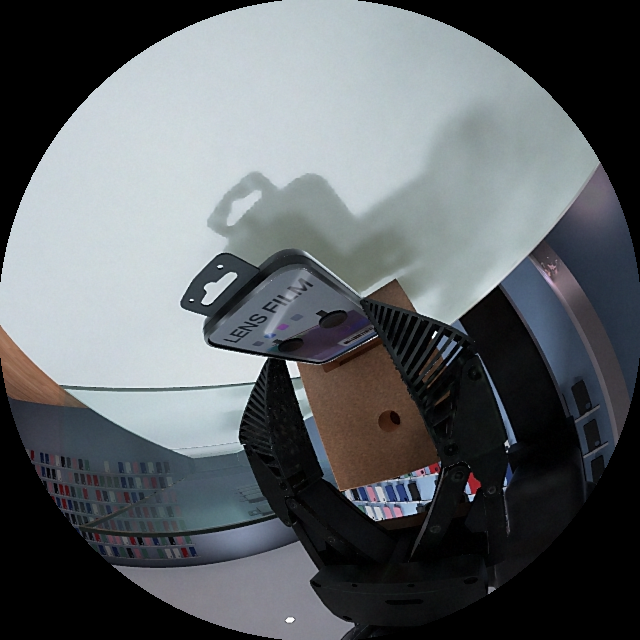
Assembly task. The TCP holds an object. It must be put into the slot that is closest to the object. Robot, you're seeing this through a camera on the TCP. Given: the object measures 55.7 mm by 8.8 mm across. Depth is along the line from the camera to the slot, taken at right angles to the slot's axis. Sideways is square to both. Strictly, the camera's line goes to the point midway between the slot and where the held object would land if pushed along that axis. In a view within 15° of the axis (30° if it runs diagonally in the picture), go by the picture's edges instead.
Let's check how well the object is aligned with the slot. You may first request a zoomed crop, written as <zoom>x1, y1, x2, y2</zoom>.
<zoom>190, 160, 510, 480</zoom>
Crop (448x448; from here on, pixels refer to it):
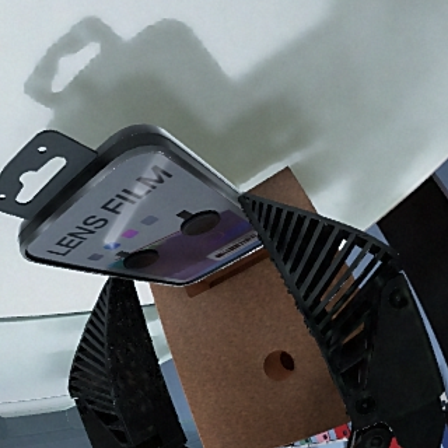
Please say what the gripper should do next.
Tilt the object's rear end 4° toward the top of the picture, pivoting on its leading end. Then push it straight in.
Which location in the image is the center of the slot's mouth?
[234, 260]
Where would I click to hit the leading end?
[228, 256]
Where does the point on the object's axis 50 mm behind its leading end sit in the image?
[164, 233]
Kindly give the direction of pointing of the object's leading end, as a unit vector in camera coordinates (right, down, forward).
[0.55, 0.24, 0.80]
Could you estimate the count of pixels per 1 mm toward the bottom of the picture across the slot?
2.0
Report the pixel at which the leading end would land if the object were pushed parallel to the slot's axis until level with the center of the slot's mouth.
[234, 259]
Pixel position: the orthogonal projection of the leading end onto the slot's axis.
[227, 256]
